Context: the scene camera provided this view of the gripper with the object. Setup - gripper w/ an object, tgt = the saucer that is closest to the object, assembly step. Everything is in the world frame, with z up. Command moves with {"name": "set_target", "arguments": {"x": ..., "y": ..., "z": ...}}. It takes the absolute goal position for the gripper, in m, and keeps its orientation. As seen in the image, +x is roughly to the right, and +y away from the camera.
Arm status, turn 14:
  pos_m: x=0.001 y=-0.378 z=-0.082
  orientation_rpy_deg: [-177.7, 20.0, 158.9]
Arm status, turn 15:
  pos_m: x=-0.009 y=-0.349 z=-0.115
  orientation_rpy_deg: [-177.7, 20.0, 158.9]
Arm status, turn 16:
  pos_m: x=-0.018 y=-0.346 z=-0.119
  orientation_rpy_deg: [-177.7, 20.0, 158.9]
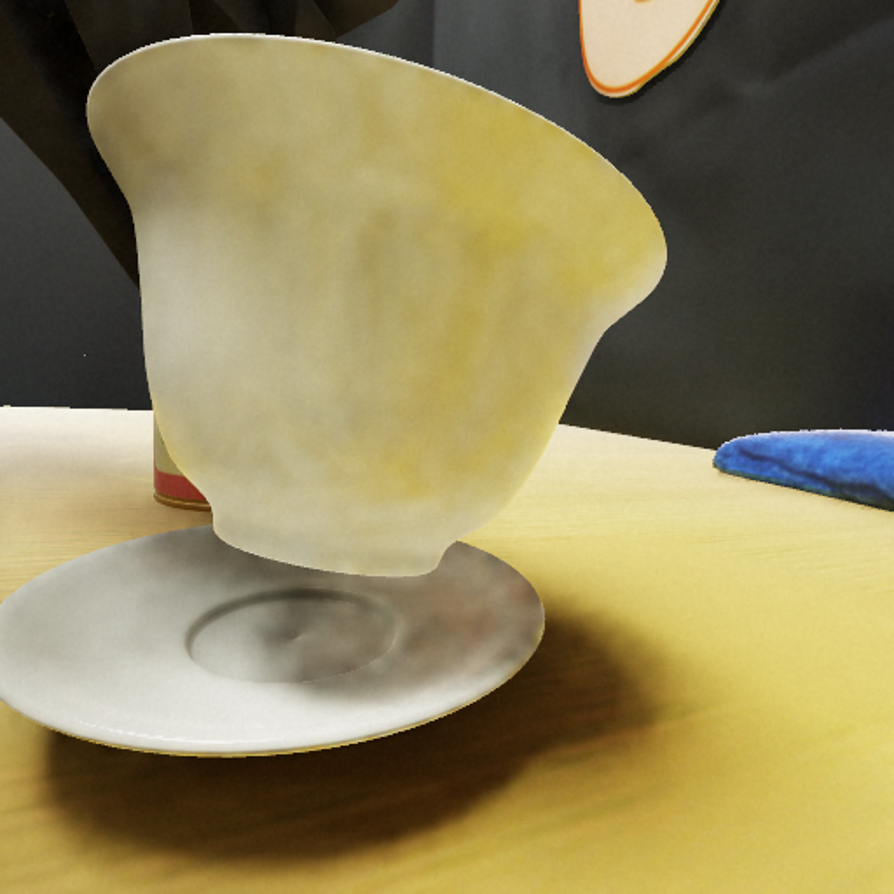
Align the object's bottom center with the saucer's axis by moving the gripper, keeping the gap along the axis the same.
{"name": "set_target", "arguments": {"x": -0.025, "y": -0.334, "z": -0.119}}
